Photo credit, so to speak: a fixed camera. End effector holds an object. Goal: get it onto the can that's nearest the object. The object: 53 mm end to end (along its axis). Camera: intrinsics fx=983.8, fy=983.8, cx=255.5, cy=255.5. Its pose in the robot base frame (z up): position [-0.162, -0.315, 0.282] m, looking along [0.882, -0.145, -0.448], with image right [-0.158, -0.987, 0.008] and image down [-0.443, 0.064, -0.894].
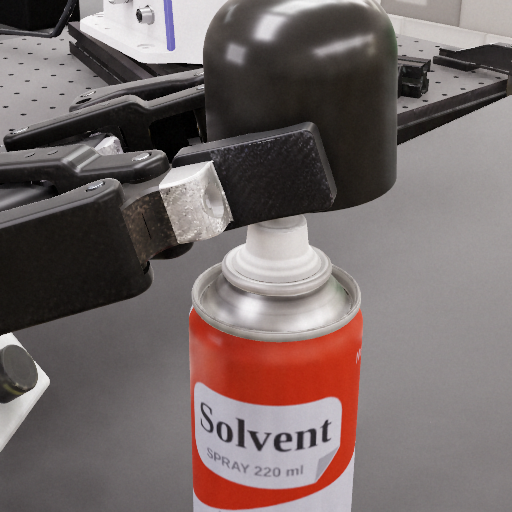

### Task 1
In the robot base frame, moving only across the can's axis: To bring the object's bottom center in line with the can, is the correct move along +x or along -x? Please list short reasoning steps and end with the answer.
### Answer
Move right ≈ -6.7 mm, along [-0.20, -0.98, 0.00]
Move farther from the camera ≈ -2.4 mm, along [0.98, -0.20, 0.00]
x: -6.7 × -0.2 + -2.4 × 0.98 = -1.0 mm
Answer: -x
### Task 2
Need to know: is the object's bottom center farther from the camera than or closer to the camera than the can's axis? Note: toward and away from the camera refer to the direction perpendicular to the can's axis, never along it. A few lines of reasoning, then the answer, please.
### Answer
Bottom at [302, 176], can at [277, 218]
Gap along the axis ≈ 11.9 mm
Pushed straight on, it lands at [301, 215]
Its miss has a component of 3.5 px farther from the camera
Scale that way ≈ 1.43 px/mm
Offset = 3.5 / 1.43 = 2.4 mm
Answer: Farther
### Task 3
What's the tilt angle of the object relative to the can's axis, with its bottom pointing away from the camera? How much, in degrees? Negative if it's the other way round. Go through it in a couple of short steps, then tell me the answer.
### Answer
If it were straight, the object would be seen about 68° from end-on
It's seen about 69° from end-on
Its tail end leans 69 - 68 = 1° farther from the camera, so its bottom points closer to the camera
Answer: -1
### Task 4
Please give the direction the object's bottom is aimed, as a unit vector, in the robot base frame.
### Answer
[-0.02, -0.05, -1.00]
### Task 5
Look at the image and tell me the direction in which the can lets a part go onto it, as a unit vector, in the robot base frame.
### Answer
[0.00, 0.00, -1.00]
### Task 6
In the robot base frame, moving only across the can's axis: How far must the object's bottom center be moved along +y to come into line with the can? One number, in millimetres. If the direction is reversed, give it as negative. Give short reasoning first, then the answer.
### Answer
Move right ≈ -6.7 mm, along [-0.20, -0.98, 0.00]
Move farther from the camera ≈ -2.4 mm, along [0.98, -0.20, 0.00]
y: -6.7 × -0.98 + -2.4 × -0.2 = 7.0 mm
Answer: 7.0
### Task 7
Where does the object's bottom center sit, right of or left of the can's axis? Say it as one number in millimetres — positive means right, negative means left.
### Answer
6.7
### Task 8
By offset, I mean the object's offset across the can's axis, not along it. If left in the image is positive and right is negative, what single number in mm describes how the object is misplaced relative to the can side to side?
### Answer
-6.7 mm
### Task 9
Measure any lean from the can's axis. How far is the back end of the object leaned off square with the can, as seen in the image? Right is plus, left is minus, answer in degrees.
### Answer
-3°
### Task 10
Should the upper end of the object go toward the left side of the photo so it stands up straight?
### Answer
No
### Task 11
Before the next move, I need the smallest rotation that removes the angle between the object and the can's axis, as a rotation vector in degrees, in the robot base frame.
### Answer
[3, -1, 0]
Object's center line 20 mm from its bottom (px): [301, 108]
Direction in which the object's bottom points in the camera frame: [0.04, 0.90, 0.44]
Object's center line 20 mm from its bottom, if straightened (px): [304, 108]
